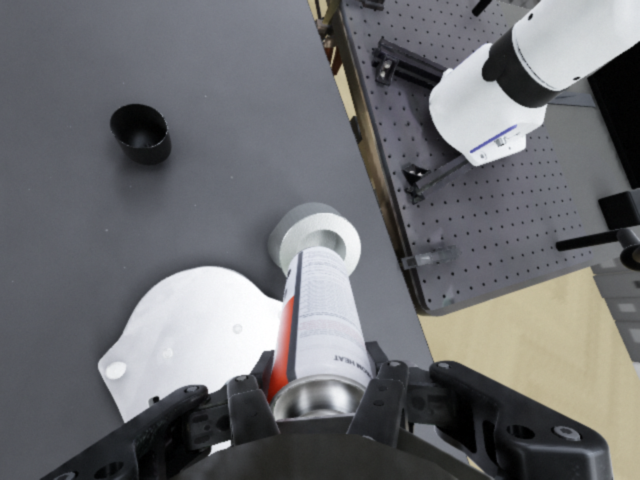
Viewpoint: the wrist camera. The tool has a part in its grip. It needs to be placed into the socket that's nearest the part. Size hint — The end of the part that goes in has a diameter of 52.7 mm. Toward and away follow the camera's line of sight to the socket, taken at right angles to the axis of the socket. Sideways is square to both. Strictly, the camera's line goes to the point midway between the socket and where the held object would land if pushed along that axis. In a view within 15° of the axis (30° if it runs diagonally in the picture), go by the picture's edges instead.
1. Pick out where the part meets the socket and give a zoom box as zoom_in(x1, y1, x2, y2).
zoom_in(250, 180, 520, 450)
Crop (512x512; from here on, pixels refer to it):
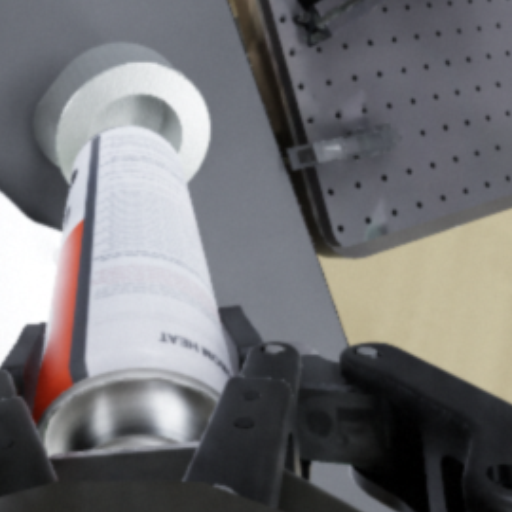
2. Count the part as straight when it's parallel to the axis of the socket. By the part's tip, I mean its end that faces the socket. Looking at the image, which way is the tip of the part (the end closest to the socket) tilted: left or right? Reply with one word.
right
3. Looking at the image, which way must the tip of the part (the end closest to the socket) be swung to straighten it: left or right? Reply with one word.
left
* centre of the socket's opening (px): (135, 140)
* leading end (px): (127, 174)
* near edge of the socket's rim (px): (114, 100)
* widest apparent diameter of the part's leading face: 108 px
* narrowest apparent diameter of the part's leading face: 95 px
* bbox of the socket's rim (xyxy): [87, 93, 182, 184]
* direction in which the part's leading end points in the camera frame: [-0.03, -0.37, 0.93]
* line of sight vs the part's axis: 28°
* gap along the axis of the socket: 37 mm
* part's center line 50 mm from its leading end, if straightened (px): (156, 231)
